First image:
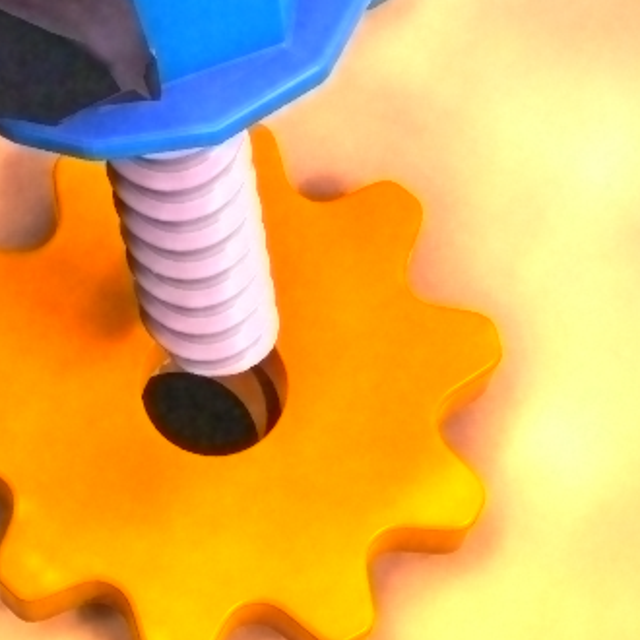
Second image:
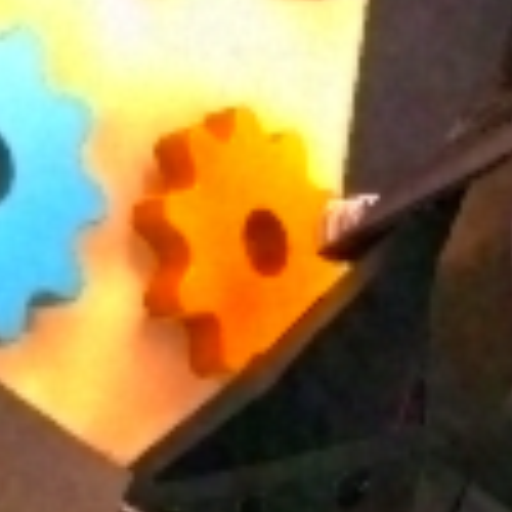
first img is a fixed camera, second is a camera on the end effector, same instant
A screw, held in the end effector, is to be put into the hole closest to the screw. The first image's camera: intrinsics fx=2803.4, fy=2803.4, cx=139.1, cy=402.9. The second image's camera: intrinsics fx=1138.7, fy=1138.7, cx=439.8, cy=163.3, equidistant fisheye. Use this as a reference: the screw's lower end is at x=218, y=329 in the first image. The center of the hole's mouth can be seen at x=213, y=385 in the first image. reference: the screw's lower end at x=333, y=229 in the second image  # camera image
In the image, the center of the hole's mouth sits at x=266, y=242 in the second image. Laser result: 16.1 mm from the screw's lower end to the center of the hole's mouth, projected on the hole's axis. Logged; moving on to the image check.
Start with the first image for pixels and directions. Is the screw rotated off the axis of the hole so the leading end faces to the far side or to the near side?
near side

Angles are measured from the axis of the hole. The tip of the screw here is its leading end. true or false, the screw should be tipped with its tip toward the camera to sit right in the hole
false

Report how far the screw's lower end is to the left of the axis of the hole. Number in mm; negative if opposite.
0.2

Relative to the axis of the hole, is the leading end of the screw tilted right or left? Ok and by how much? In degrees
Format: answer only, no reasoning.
right, 10 degrees

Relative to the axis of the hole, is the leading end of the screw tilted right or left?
right
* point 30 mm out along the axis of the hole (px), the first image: x=227, y=276
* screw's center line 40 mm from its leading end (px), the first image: x=160, y=32
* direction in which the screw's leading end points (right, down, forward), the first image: [0.13, 0.53, 0.84]
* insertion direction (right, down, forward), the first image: [-0.01, 0.29, 0.96]
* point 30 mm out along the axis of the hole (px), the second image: x=395, y=214
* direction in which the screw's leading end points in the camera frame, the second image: [-0.66, 0.10, 0.74]
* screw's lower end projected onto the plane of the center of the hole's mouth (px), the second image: x=266, y=244
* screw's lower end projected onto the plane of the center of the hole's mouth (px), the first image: x=211, y=384
